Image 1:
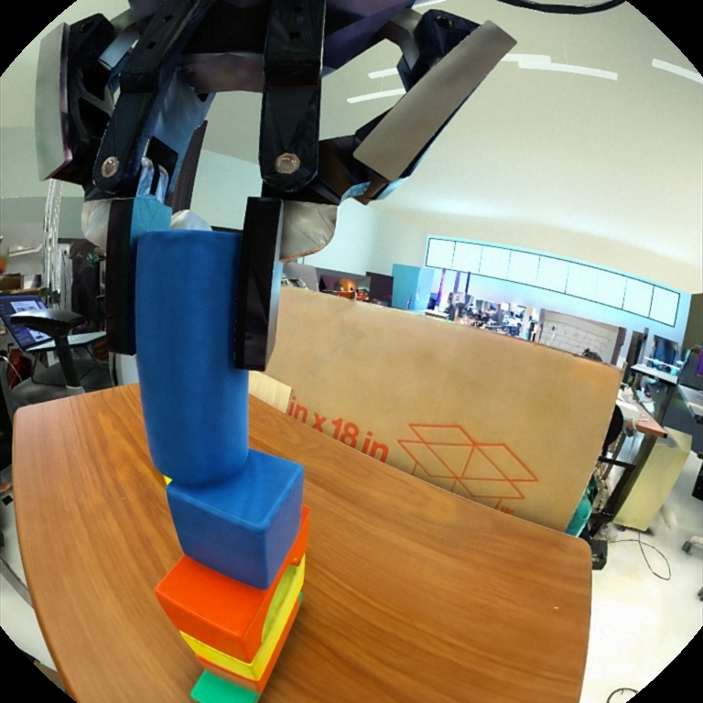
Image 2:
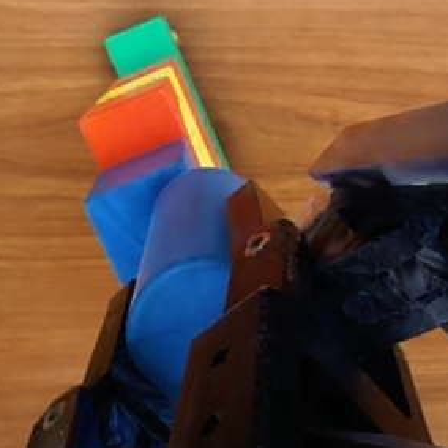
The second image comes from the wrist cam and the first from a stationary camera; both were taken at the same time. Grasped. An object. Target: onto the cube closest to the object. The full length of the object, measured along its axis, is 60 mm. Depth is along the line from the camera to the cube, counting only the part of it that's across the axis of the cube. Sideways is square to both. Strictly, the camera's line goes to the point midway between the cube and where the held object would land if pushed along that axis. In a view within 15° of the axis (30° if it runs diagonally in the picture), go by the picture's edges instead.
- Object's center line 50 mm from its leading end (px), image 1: (195, 275)
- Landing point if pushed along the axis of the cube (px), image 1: (199, 453)
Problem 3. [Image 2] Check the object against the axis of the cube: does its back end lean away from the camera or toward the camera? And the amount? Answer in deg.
Toward, 1°
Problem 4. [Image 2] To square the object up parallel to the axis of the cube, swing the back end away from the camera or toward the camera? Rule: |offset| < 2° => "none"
none
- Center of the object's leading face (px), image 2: (207, 220)
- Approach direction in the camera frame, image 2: [-0.04, -0.22, 0.97]
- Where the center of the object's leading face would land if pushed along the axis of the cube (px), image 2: (207, 219)
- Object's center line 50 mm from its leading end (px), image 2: (207, 308)
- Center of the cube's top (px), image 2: (153, 230)
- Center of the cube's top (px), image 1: (236, 475)
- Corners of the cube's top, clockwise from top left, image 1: (161, 485), (220, 436), (306, 462), (263, 530)
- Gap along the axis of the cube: 1 mm
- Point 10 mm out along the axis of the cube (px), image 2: (150, 245)
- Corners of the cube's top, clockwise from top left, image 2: (79, 203), (182, 161), (224, 256), (125, 296)
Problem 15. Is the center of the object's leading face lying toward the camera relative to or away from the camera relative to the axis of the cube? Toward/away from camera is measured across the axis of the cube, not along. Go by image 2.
Toward
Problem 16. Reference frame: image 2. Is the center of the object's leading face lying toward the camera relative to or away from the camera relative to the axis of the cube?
Toward
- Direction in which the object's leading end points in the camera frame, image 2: [-0.02, -0.21, 0.98]
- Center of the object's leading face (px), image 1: (199, 451)
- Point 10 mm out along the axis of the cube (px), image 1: (235, 445)
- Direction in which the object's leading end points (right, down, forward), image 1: [-0.14, 0.95, 0.28]
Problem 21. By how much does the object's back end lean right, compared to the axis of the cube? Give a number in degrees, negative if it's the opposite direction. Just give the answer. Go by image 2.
-1
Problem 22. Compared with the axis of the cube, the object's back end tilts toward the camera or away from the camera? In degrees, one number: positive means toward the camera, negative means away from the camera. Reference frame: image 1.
1
